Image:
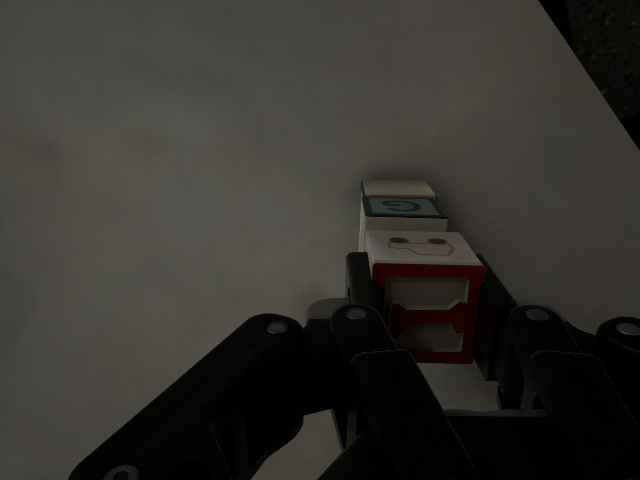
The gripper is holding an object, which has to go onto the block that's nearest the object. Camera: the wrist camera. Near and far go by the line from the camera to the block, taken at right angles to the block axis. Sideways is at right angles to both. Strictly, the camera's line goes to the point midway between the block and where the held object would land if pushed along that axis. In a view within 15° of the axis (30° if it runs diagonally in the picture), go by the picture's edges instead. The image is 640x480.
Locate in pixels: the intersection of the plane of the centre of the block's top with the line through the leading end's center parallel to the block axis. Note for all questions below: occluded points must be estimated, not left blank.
[401, 252]

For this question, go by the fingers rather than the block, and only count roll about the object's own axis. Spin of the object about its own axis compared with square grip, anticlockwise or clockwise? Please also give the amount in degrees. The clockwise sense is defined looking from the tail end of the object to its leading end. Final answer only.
0°

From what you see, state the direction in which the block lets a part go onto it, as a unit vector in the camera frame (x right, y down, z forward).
[0.02, -0.31, 0.95]

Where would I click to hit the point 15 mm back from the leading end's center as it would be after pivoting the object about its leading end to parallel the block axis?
[416, 292]

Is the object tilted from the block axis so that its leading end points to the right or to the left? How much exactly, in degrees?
0°

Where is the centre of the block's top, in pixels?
[404, 255]

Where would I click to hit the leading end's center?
[409, 274]

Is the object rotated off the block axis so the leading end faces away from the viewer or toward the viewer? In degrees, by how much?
1° toward

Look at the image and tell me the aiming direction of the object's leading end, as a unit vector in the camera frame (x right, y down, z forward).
[0.02, -0.32, 0.95]

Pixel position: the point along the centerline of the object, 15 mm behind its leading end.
[416, 293]

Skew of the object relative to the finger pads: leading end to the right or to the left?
Right

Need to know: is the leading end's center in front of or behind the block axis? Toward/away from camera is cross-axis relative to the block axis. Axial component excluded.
In front

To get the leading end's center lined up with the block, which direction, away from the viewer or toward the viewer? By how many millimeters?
1.7 mm away
